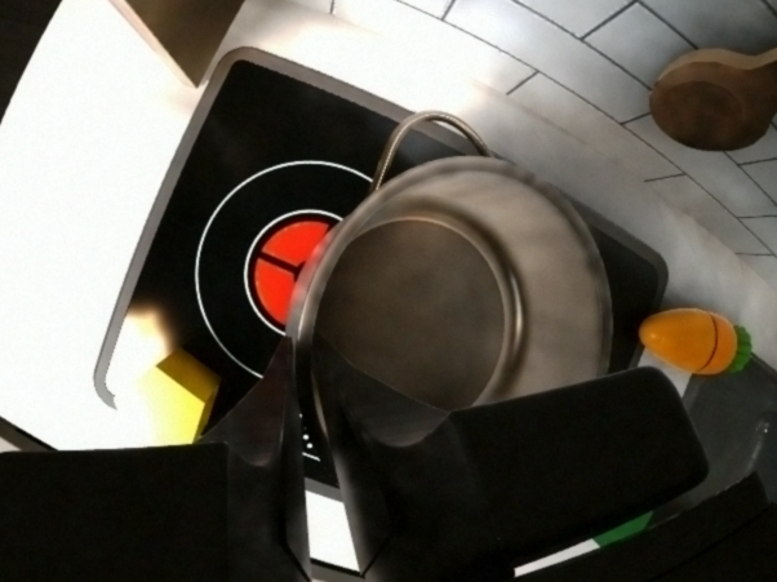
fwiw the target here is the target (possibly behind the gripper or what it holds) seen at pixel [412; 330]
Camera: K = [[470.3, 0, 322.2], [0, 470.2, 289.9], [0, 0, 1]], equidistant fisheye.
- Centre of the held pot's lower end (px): (415, 331)
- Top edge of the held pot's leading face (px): (414, 206)
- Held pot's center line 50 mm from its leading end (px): (483, 351)
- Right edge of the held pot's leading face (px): (513, 325)
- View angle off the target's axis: 15.8°
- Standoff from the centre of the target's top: 31.8 mm
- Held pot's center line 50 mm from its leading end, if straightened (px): (450, 357)
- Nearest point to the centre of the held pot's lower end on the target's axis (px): (429, 343)
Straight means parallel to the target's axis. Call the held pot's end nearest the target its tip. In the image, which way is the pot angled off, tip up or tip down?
Tip down
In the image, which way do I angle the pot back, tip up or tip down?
Tip up
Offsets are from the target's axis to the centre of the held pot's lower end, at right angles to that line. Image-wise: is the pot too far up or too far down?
Too far up
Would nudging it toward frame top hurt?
Yes
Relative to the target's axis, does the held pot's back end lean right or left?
Right
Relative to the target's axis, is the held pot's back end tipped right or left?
Right
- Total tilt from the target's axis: 13.5°
